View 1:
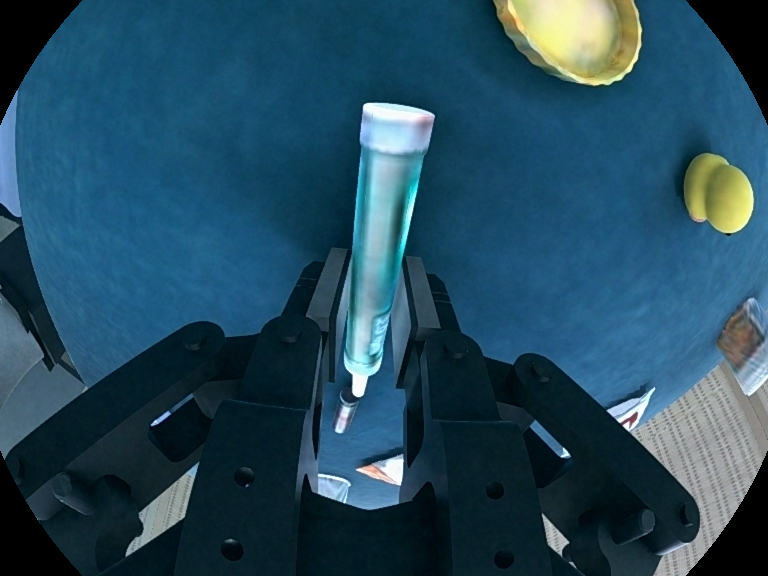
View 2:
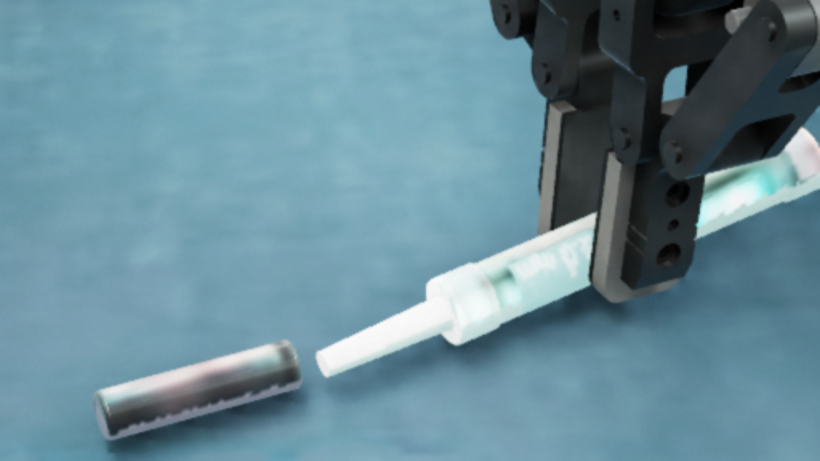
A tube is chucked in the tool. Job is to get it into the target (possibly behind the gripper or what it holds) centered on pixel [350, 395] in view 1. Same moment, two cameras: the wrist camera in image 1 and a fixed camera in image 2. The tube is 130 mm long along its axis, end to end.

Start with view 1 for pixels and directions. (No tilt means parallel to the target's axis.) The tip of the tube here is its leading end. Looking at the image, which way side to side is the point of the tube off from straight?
Right

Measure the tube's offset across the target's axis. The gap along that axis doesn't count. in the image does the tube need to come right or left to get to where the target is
left

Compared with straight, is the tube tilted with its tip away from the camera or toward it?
It's tilted with its tip away from the camera.

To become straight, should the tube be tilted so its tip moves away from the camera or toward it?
It should be tilted so its tip moves toward the camera.
